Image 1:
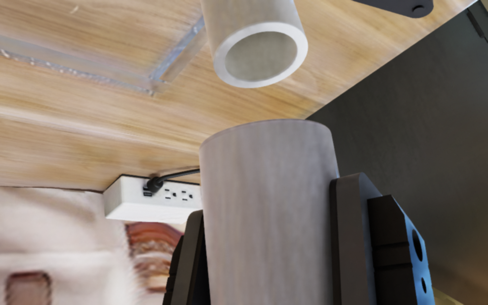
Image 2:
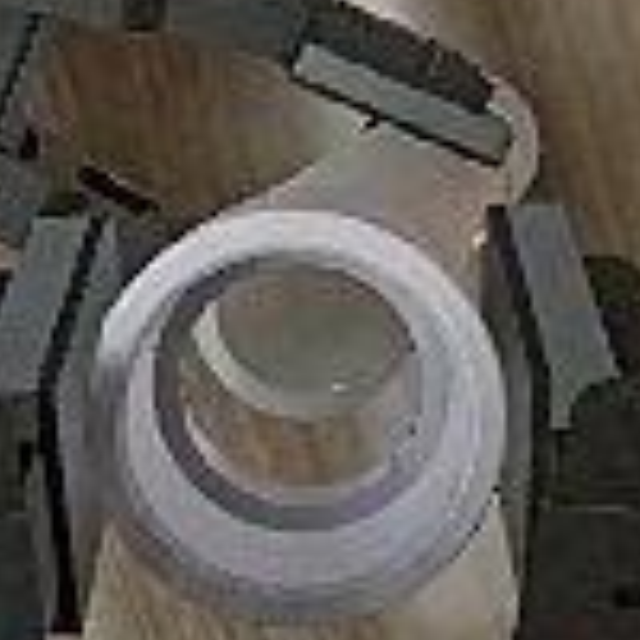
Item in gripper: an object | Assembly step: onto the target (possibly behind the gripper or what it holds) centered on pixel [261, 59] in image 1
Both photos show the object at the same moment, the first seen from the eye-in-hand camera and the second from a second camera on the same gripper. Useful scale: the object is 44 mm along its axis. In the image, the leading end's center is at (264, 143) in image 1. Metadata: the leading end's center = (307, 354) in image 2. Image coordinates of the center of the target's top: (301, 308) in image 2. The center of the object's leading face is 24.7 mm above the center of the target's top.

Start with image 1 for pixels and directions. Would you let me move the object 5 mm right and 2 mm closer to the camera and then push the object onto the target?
Not yet. Tilt the object's tail end 6 deg right and 8 deg closer to the camera, pivoting on its leading end. Then make that move, and slide it straight on.
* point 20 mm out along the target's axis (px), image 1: (277, 120)
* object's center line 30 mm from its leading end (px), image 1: (280, 264)
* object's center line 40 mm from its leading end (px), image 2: (295, 415)
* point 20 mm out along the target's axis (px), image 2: (267, 342)
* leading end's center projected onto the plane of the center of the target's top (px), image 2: (345, 311)
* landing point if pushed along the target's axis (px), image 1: (245, 68)
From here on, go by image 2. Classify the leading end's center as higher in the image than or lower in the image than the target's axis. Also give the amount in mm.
0 mm
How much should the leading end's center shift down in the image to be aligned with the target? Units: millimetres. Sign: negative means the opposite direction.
0
